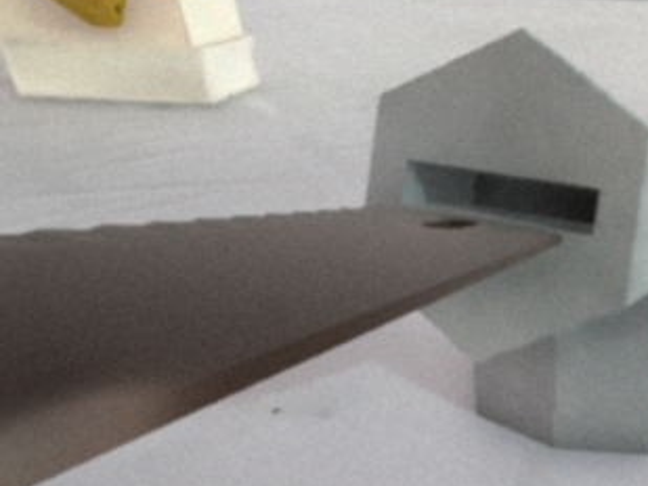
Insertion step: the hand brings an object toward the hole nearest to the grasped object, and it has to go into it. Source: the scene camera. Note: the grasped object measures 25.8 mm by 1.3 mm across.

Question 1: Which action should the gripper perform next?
Tilt the object's tail end 2.4 degrees toward the top of the picture and 7.6 degrees away from the viewer, pivoting on its leading end. Shift the object 4.0 mm toward the top of the picture. Then push it straight in.
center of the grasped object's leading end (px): x=480, y=223
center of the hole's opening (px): x=497, y=196
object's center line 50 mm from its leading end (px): x=182, y=279
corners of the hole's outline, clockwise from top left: x=407, y=159, x=599, y=188, x=592, y=235, x=401, y=203
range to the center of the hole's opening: 9.2 cm
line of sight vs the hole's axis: 26.4 degrees
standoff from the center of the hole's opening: 3.1 mm
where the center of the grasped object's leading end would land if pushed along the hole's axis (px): x=490, y=222
